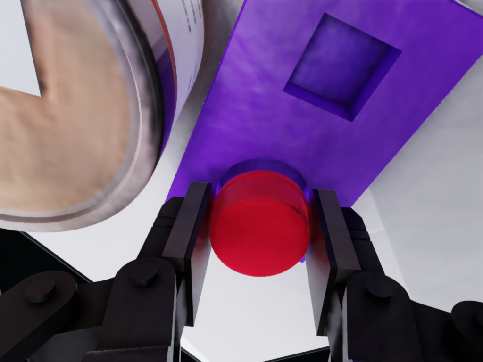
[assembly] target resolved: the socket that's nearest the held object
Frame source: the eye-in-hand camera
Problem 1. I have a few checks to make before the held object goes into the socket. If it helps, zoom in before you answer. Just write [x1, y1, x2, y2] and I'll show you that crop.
[180, 100, 350, 270]
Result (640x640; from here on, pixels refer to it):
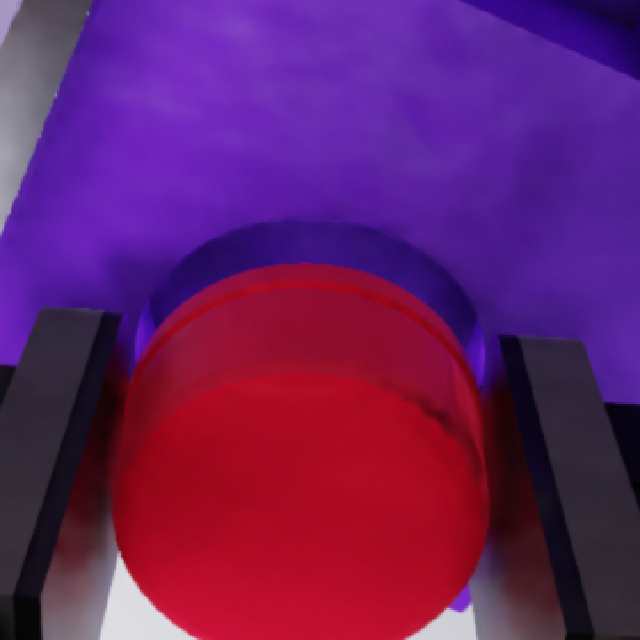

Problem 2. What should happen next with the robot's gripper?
Tilt the held object's rear end 8 deg farther from the camera, pivoting on its leading end. Move the held object 4 mm farther from the camera. Then guide it straight in.
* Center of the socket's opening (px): (307, 363)
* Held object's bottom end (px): (302, 420)
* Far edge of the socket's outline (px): (298, 488)
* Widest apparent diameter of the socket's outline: 349 px
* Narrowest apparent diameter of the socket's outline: 269 px
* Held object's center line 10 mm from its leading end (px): (298, 492)
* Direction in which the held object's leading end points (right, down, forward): [0.07, -0.49, 0.87]
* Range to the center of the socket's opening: 12.9 cm
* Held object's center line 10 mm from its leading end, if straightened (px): (295, 505)
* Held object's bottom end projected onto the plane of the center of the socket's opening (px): (308, 333)
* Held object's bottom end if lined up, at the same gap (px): (301, 451)
